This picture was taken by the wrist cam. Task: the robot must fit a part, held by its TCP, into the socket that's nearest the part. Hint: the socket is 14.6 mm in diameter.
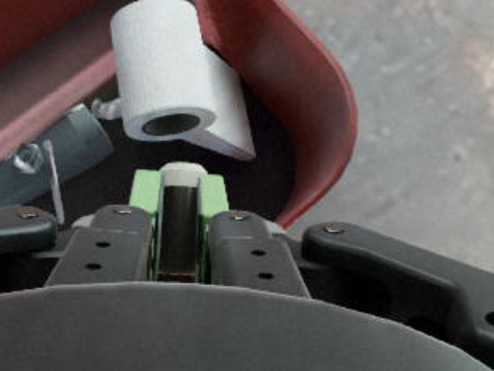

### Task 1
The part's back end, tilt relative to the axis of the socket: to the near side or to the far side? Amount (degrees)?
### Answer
far side, 5.1 deg

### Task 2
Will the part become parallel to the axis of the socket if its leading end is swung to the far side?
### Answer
yes

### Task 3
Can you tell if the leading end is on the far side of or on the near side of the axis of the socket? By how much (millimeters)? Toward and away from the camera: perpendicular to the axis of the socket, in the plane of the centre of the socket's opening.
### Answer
near side, 1.8 mm

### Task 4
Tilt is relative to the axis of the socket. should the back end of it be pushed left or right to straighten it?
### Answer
right

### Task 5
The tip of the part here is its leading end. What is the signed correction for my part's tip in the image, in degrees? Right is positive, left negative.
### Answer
-12.2°
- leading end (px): (183, 166)
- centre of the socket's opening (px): (170, 125)
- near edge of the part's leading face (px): (182, 161)
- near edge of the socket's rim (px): (169, 116)
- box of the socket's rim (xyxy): [145, 115, 196, 134]
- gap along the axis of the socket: 13.1 mm
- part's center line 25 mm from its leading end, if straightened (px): (198, 255)
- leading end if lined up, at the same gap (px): (177, 168)
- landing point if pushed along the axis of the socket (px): (176, 122)
